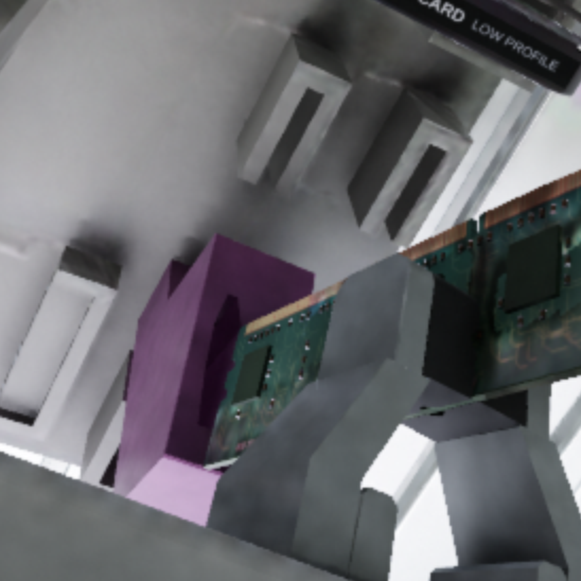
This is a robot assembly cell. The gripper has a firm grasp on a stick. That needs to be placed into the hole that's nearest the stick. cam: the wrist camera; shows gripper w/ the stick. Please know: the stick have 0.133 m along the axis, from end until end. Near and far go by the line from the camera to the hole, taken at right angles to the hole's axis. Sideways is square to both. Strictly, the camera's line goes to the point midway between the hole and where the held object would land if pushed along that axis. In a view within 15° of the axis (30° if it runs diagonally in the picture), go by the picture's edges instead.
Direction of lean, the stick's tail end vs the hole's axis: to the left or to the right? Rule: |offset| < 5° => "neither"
Right
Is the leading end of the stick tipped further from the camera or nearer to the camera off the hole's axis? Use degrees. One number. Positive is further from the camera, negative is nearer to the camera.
6
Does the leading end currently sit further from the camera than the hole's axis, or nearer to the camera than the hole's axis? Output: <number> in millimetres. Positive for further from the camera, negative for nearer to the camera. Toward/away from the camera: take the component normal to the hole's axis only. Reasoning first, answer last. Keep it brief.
Leading end at x=224, y=395, hole at x=221, y=357
Gap along the axis ≈ 4.5 mm
Pushed straight in, it lands at x=216, y=404
Its miss has a component of 37.8 px nearer to the camera
Scale that way ≈ 3.89 px/mm
Offset = 37.8 / 3.89 = 9.7 mm
Answer: -9.7
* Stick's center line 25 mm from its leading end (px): x=292, y=370
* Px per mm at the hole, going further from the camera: 3.7
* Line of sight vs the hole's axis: 36°
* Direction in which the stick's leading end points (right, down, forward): [-0.59, 0.37, 0.71]
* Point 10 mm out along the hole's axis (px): x=240, y=336
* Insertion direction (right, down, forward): [-0.47, 0.60, 0.65]
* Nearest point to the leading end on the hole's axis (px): x=229, y=348
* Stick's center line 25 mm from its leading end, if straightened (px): x=276, y=338
